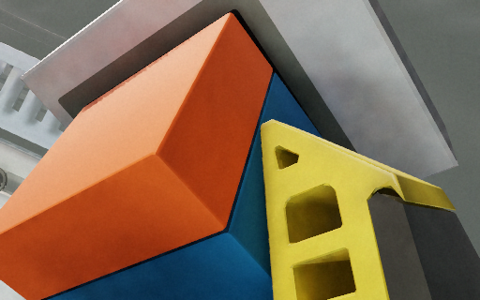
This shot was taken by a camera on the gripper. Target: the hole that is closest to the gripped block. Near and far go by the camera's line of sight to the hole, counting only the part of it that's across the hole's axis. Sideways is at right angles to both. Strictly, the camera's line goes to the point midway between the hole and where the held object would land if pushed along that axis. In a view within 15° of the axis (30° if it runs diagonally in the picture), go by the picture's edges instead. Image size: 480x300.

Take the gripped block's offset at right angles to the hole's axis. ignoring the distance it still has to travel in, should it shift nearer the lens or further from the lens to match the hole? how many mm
further from the lens, 2.7 mm

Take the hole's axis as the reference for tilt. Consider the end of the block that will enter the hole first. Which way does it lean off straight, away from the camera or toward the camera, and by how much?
Toward the camera, 5°

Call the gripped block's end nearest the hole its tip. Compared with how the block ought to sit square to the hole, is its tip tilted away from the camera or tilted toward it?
Toward it

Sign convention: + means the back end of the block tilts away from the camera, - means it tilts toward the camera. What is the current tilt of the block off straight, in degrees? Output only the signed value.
+5
